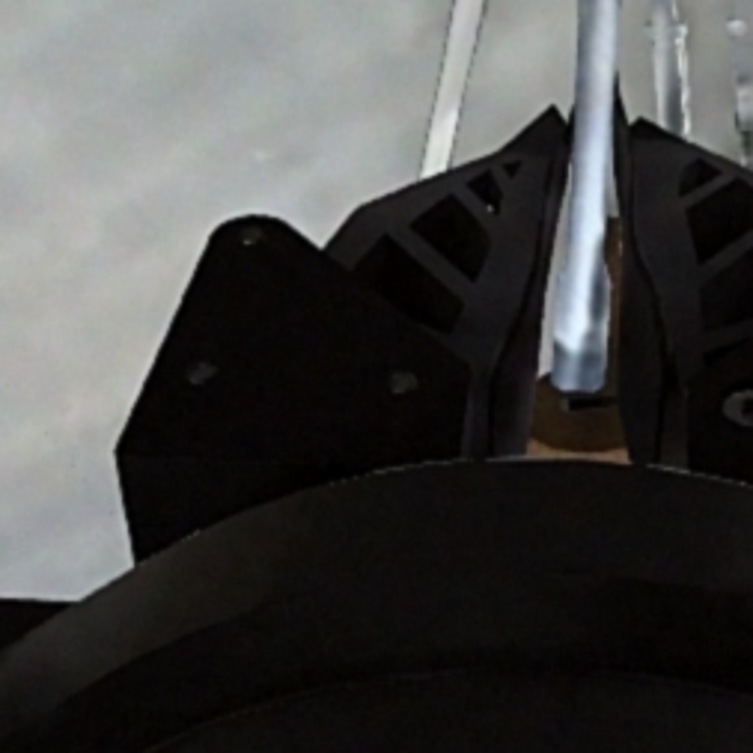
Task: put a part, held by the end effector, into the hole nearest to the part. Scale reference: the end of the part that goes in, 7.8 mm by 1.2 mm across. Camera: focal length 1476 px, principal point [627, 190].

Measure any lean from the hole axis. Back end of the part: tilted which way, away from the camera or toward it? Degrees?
Toward the camera, 6°
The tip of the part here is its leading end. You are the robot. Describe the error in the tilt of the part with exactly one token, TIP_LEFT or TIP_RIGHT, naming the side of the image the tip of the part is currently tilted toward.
TIP_LEFT
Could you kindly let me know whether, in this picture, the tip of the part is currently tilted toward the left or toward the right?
The tip is tilted toward the left.
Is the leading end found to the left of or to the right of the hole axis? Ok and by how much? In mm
3 mm left
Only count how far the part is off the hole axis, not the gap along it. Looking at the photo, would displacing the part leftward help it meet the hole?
No
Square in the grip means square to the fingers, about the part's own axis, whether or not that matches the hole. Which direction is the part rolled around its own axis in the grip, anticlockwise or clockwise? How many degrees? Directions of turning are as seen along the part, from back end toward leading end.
0°
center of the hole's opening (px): [598, 402]
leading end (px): [577, 389]
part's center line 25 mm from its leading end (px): [585, 249]
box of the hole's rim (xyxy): [566, 394, 630, 410]
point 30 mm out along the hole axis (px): [576, 224]
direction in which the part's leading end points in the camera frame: [-0.06, 0.85, 0.53]
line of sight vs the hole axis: 55°
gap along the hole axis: 3 mm
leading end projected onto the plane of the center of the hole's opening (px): [579, 405]
